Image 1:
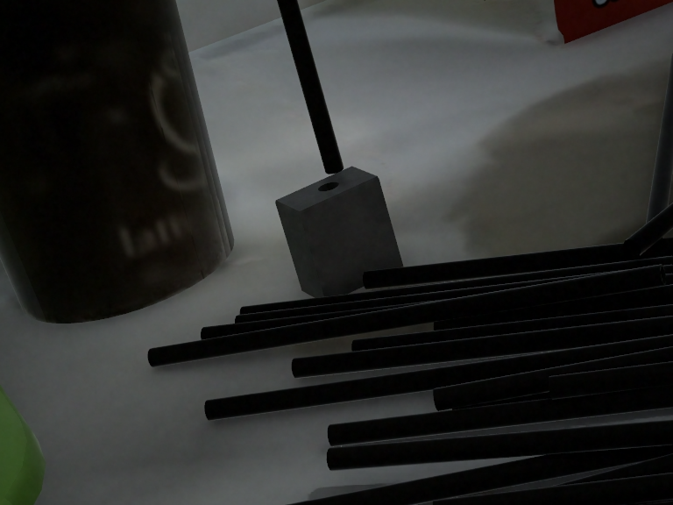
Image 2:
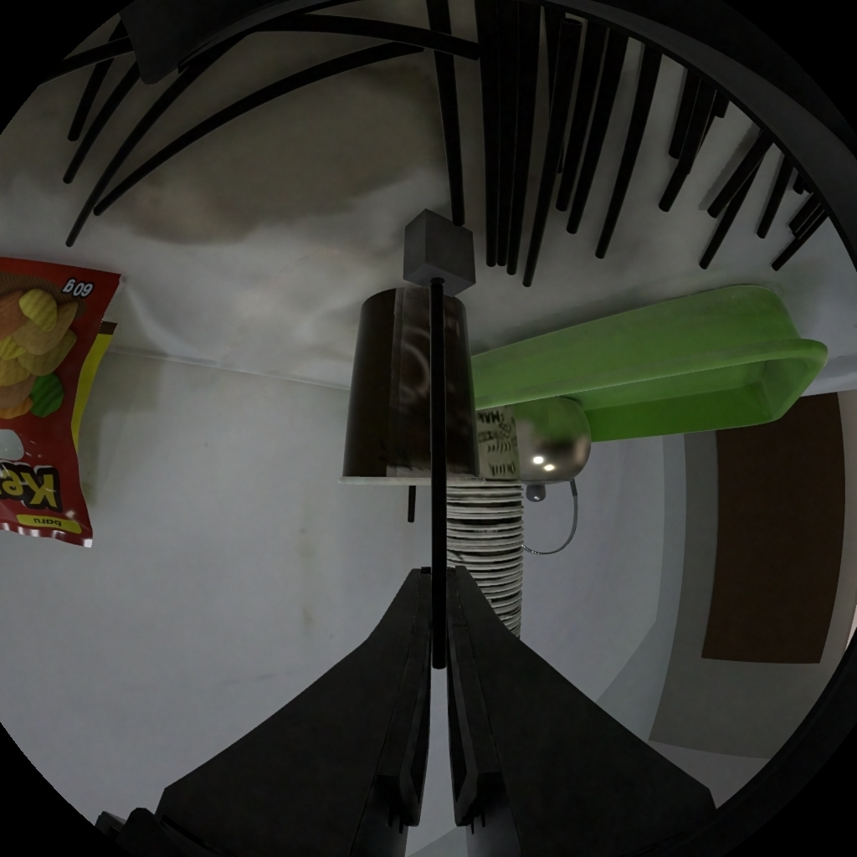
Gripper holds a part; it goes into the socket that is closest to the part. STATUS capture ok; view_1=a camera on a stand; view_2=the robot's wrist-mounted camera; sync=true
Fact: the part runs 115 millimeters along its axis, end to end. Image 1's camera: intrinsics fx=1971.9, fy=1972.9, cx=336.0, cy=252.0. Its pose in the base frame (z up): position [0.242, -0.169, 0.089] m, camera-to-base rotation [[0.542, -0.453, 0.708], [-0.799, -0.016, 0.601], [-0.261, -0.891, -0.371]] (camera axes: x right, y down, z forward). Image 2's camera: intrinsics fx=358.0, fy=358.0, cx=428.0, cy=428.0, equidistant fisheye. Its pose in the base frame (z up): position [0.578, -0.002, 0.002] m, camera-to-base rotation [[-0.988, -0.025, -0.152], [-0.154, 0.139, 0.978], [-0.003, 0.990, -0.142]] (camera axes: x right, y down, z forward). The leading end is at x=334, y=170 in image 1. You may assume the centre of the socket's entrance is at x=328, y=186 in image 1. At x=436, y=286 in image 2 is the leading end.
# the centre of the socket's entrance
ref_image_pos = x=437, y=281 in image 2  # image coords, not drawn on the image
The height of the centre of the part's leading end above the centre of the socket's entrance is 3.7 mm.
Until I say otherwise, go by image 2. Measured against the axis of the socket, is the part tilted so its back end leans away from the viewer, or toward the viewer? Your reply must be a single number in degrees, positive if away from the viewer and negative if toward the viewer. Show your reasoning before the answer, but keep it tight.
If it were straight, the part would be seen about 59° from end-on
It's seen about 58° from end-on
Its back end leans 59 - 58 = 1° toward the viewer, so its leading end points away from the viewer
Answer: -1

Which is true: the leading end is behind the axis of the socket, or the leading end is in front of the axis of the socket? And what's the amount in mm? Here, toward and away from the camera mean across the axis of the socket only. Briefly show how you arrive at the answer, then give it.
Image 2: leading end at x=436, y=286, socket at x=437, y=281
Image 1: leading end at x=334, y=170, socket at x=328, y=186
Let g be the gap along the axis, d the offset away from image 2's camera, and s the offset to the right in image 2
s ≈ -0.3 mm
In image 2 it looks 1.8 mm out along the axis: 0.85 g + 0.53 d = 1.8
In image 1 it looks 2.4 mm across the axis (right is positive): -0.87 d - 0.5 s = 2.4
Solving: g = 3.7 mm, d = -2.6 mm
Answer: in front, 2.6 mm

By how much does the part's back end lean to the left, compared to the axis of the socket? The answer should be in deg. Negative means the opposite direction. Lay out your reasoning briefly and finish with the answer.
Leading end at x=436, y=286
50 mm back along its center line: x=438, y=446
If it were straight, that would be at x=437, y=446
The difference has a component of 1.6 px to the right
At about 3.62 px/mm, that's 1.6 / 3.62 = 0.4 mm
Its back end leans asin(0.4 / 50) = 0° that way
Answer: 0

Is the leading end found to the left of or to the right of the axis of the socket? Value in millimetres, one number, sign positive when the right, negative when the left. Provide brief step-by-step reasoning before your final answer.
Leading end at x=436, y=286, socket at x=437, y=281
Gap along the axis ≈ 3.7 mm
Pushed straight in, it lands at x=436, y=276
Its miss has a component of 1.0 px to the left
Scale that way ≈ 3.12 px/mm
Offset = 1.0 / 3.12 = 0.3 mm
Answer: -0.3
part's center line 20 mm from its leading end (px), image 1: x=311, y=87
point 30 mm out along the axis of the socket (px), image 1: x=292, y=62
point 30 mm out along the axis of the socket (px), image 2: x=438, y=367
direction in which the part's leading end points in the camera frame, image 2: [-0.01, -0.99, 0.15]
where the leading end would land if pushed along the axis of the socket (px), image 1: x=339, y=185
